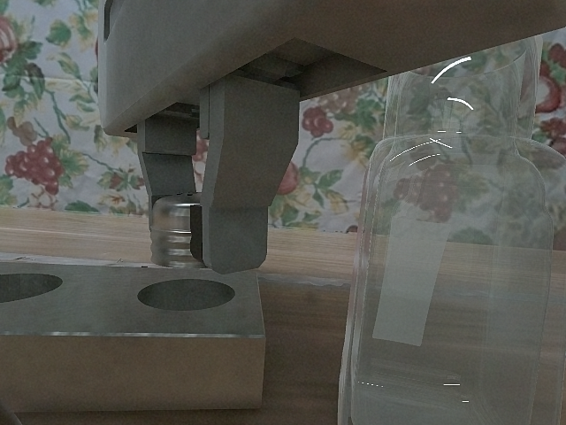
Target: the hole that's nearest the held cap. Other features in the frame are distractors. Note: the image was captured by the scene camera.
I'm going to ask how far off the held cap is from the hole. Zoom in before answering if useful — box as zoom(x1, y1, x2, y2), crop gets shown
zoom(110, 150, 310, 350)
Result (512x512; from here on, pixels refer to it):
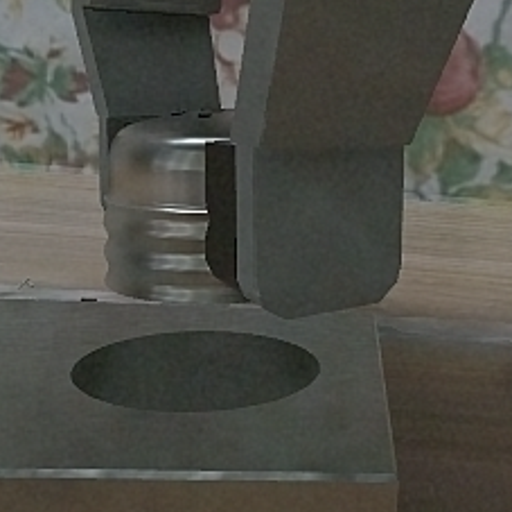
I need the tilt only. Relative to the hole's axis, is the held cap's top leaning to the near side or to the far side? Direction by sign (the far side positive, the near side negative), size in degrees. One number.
-1
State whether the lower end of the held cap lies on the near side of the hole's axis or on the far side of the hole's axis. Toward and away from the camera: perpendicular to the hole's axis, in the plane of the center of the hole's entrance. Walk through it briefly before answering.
Bottom at (231, 271), hole at (200, 365)
Gap along the axis ≈ 14.1 mm
Pushed straight in, it lands at (226, 370)
Its miss has a component of 5.2 px to the near side
Scale that way ≈ 2.41 px/mm
Offset = 5.2 / 2.41 = 2.2 mm
Answer: near side
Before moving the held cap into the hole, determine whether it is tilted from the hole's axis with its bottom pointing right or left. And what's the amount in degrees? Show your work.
Bottom at (231, 271)
20 mm back along its center line: (230, 126)
If it were straight, that would be at (239, 127)
The difference has a component of 9.4 px left
At about 7.55 px/mm, that's 9.4 / 7.55 = 1.2 mm
Its top leans asin(1.2 / 20) = 3° that way, so its bottom points right
Answer: right, 3 degrees
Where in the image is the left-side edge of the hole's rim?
(72, 367)
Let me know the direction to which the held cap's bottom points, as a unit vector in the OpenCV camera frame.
[-0.02, 0.99, 0.10]
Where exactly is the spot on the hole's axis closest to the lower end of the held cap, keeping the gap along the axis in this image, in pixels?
(205, 267)
